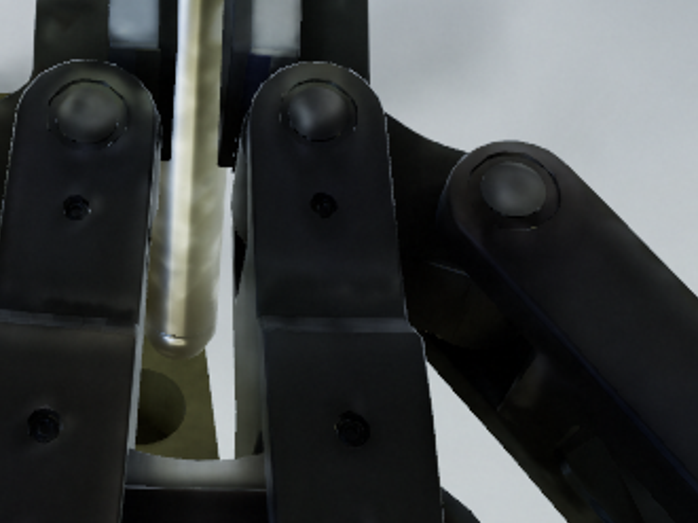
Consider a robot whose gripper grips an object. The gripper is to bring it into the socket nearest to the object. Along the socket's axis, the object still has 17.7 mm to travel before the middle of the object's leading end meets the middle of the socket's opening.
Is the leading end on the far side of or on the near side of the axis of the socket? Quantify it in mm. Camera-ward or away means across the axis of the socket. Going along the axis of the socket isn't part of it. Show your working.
Leading end at [178, 344], socket at [137, 405]
Gap along the axis ≈ 17.7 mm
Pushed straight in, it lands at [175, 423]
Its miss has a component of 17.1 px to the near side
Scale that way ≈ 4.94 px/mm
Offset = 17.1 / 4.94 = 3.5 mm
Answer: 3.5 mm to the near side
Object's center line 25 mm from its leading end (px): [186, 216]
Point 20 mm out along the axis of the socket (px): [137, 316]
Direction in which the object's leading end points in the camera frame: [-0.04, 0.75, 0.67]
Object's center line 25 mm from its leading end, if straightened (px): [181, 215]
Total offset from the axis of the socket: 7.0 mm
